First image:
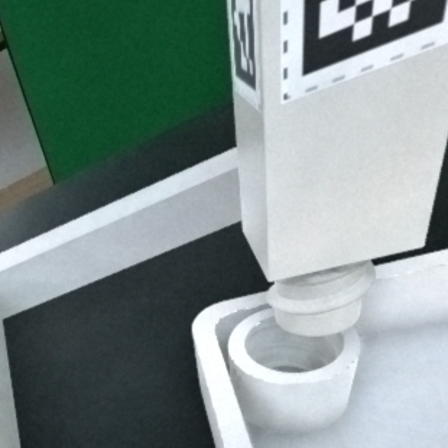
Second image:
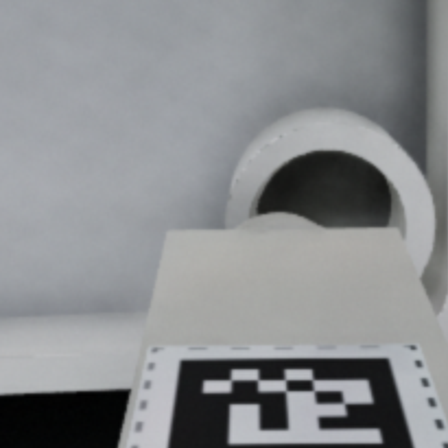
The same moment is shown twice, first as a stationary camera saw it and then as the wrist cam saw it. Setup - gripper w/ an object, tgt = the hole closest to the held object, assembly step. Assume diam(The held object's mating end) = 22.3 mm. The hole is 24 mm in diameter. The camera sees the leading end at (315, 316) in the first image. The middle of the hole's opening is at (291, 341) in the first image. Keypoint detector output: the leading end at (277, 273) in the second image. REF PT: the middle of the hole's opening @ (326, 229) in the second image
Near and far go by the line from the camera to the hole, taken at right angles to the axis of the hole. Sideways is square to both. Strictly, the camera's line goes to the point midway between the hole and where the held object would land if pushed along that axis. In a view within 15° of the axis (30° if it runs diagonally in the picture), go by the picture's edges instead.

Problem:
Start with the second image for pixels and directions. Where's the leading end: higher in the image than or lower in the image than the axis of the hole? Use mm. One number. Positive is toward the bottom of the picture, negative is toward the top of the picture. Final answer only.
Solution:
6.6
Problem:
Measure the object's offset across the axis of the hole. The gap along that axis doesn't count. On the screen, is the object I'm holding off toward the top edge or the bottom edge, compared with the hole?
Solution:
bottom
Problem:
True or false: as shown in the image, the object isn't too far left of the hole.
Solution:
False
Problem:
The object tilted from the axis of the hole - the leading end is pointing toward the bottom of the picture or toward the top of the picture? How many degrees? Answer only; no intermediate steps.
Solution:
6° up
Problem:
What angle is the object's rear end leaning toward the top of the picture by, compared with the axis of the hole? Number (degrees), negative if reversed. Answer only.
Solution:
-6
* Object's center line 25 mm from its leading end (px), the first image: (319, 240)
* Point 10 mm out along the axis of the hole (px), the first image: (293, 317)
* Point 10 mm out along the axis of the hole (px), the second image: (330, 242)
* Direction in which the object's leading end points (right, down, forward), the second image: [0.01, -0.40, 0.91]
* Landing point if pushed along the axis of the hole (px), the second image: (277, 270)
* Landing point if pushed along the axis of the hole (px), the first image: (314, 322)
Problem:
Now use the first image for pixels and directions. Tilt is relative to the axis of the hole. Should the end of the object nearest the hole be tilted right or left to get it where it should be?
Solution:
left
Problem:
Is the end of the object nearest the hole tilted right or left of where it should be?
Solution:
right
